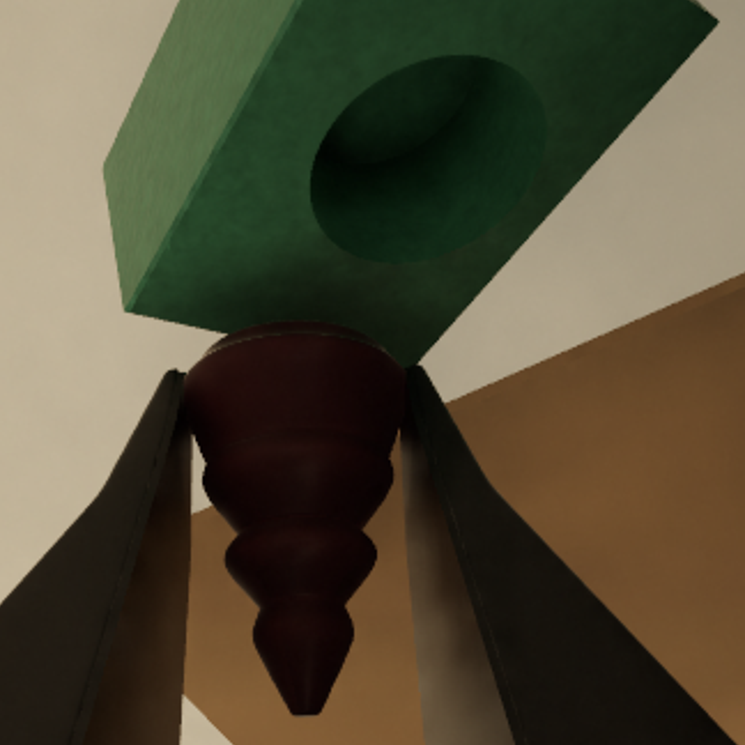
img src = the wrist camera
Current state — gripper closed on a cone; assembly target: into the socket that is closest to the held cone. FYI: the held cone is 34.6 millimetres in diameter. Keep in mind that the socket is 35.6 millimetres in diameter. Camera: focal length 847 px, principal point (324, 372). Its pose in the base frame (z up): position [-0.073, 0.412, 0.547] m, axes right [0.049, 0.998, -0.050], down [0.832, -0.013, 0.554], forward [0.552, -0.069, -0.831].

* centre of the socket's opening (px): (429, 170)
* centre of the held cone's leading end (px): (294, 361)
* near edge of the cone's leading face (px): (261, 315)
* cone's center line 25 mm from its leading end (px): (299, 516)
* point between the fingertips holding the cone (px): (300, 398)
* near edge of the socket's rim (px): (402, 68)
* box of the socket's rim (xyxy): [309, 55, 546, 263]
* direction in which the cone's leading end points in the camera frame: [-0.04, -0.89, 0.46]
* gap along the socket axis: 9.7 mm
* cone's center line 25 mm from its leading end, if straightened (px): (336, 495)
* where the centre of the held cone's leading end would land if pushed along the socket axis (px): (281, 317)

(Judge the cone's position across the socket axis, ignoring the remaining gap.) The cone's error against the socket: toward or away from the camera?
Away

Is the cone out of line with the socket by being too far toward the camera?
No

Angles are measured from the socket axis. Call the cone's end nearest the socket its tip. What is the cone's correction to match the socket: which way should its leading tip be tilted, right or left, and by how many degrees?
Left, 15 degrees

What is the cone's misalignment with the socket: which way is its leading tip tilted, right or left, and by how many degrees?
Right, 15 degrees

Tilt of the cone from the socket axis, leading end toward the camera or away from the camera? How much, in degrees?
8 degrees toward

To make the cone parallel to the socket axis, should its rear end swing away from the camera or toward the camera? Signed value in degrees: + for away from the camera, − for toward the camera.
-8

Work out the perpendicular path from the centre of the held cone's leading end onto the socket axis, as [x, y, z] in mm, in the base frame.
[-24.3, 23.5, 0.6]

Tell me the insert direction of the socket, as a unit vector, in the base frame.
[-0.30, -0.28, -0.91]

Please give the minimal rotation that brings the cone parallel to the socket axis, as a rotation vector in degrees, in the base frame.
[-11, -11, 7]

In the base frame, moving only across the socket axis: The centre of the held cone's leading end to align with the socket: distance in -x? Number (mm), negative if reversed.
24.3
